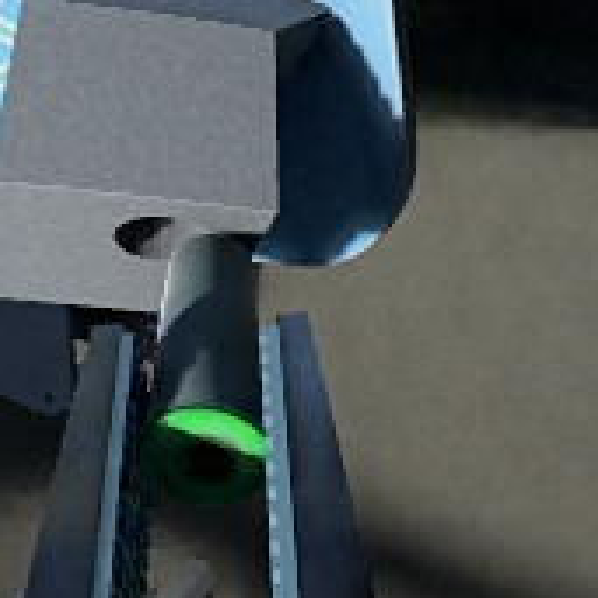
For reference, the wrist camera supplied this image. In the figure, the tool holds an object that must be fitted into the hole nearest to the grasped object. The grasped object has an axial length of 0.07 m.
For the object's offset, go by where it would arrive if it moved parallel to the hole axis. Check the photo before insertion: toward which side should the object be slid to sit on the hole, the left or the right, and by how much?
The left, 11.0 mm
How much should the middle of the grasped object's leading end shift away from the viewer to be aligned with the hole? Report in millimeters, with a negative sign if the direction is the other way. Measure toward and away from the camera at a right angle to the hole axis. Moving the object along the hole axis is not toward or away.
-0.3
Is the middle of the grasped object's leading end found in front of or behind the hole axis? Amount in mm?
behind, 0.3 mm
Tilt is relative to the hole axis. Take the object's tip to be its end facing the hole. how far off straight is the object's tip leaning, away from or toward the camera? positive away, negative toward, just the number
+39°
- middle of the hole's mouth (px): (163, 239)
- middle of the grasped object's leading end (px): (211, 267)
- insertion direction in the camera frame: [0.01, -0.94, 0.33]
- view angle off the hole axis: 62 deg
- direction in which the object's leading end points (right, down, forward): [0.01, -0.53, 0.85]
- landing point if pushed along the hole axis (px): (212, 241)
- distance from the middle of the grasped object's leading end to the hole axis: 11.0 mm
